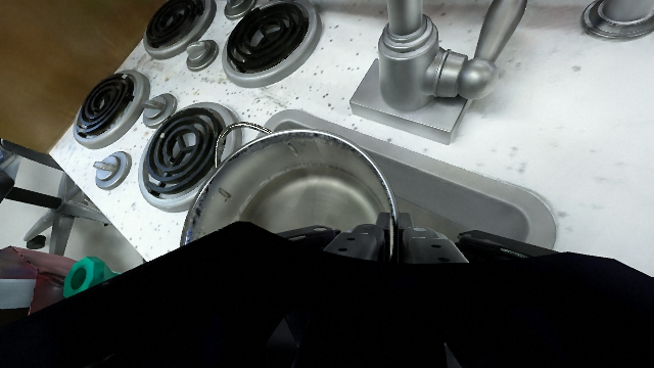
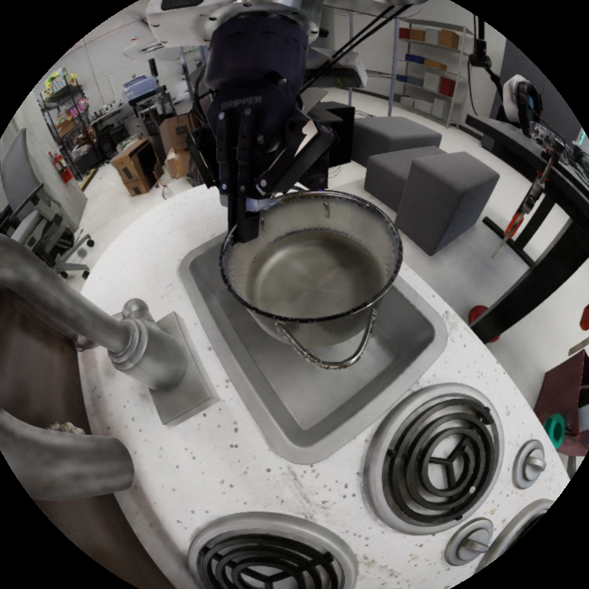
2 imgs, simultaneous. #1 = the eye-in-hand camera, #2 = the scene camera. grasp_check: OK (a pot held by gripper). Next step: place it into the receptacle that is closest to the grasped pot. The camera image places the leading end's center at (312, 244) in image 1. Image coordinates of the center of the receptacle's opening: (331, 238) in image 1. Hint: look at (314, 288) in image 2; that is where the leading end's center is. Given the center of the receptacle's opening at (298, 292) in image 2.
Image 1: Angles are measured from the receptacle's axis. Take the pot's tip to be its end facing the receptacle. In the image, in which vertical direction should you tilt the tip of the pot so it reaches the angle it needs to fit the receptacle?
Up
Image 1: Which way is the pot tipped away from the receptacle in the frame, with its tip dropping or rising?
dropping
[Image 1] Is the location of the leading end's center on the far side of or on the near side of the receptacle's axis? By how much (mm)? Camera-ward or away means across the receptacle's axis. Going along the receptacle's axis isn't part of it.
9 mm to the far side
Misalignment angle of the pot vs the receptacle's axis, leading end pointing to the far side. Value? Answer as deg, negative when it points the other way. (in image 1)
4
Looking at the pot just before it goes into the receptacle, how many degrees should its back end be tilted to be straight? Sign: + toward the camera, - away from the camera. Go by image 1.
-4°
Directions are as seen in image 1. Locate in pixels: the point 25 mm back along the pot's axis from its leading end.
(302, 238)
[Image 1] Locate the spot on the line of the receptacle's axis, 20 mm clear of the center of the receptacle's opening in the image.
(323, 233)
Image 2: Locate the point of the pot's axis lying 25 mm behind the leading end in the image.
(312, 271)
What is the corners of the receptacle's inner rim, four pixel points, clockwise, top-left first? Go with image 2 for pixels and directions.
(186, 261), (298, 203), (439, 332), (299, 454)
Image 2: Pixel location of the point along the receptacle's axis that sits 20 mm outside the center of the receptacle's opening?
(297, 280)
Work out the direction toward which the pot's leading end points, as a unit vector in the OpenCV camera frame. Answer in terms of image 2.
[0.14, 0.54, 0.83]
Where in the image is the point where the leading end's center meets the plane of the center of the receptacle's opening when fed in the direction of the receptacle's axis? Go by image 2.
(314, 292)
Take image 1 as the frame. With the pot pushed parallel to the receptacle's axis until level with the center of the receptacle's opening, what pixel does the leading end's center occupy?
(315, 245)
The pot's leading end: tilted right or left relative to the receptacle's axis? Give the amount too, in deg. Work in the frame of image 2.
5° right
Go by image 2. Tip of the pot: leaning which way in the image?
Right
